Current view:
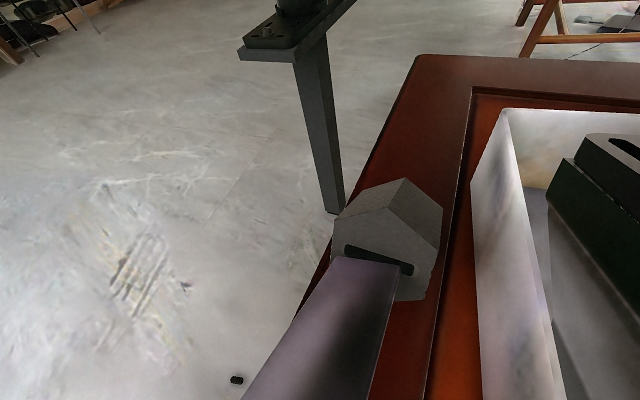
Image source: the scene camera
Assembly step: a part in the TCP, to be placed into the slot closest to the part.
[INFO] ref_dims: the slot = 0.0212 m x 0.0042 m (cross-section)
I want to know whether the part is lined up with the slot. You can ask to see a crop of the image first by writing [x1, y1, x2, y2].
[260, 160, 500, 400]
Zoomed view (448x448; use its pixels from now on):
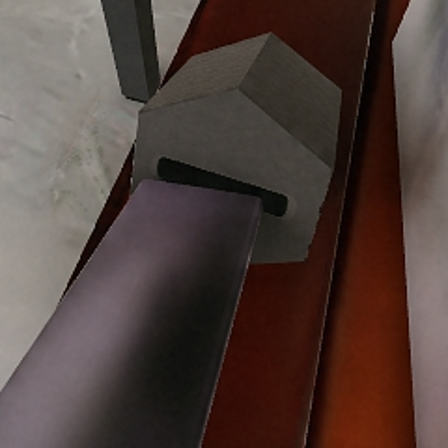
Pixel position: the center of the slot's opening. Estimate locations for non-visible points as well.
(219, 185)
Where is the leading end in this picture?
(199, 195)
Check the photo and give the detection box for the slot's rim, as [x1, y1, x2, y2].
[156, 155, 290, 219]
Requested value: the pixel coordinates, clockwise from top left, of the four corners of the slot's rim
(158, 155), (290, 196), (284, 219), (156, 176)
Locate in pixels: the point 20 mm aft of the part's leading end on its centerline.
(157, 283)
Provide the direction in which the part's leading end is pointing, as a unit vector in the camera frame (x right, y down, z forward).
[0.42, -0.36, 0.84]
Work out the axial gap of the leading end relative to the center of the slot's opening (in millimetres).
1.4
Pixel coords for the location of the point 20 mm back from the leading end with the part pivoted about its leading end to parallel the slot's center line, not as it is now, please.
(154, 280)
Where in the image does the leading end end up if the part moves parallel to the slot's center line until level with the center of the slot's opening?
(201, 190)
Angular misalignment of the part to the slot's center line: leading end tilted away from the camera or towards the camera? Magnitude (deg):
1 degree towards
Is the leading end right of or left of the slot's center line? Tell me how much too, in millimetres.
2.1 mm left
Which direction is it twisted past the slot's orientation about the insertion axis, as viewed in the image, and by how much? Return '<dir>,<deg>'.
counterclockwise,11
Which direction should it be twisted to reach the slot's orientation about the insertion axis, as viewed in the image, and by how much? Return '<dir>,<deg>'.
clockwise,11
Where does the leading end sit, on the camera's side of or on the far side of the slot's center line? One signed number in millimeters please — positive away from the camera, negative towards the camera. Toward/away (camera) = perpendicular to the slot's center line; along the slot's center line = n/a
2.4
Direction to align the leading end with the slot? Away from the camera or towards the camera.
Towards
